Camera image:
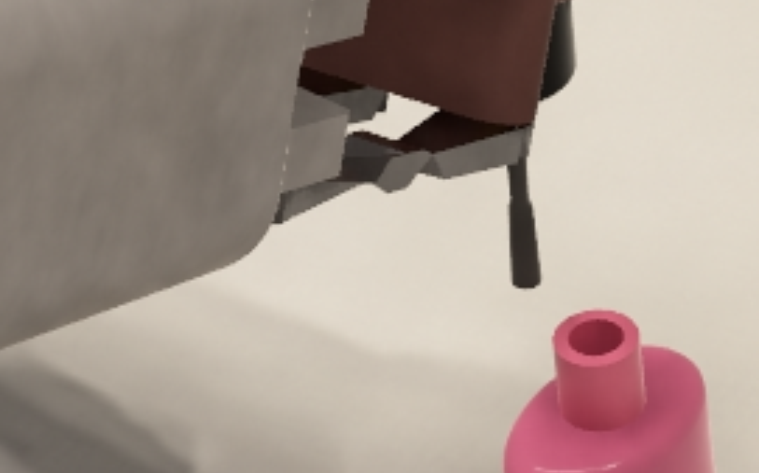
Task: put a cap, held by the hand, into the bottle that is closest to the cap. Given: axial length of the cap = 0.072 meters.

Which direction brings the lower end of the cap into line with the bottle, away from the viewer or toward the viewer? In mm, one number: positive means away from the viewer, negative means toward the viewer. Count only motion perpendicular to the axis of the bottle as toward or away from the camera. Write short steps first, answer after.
Leading end at (526, 279), bottle at (596, 337)
Gap along the axis ≈ 7.7 mm
Pushed straight in, it lands at (531, 325)
Its miss has a component of 18.1 px away from the viewer
Scale that way ≈ 5.05 px/mm
Offset = 18.1 / 5.05 = 3.6 mm
=> -3.6

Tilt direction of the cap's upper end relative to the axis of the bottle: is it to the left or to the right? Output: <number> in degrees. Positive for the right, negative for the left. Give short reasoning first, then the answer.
Leading end at (526, 279)
10 mm back along its center line: (521, 217)
If it were straight, that would be at (520, 218)
The difference has a component of 1.3 px to the right
At about 7.96 px/mm, that's 1.3 / 7.96 = 0.2 mm
Its upper end leans asin(0.2 / 10) = 1° that way, so its leading end points to the left
=> 1

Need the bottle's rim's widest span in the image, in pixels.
56 px

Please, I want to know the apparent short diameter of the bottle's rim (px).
36 px

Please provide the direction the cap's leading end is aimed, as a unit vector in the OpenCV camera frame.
[0.08, 0.79, 0.61]
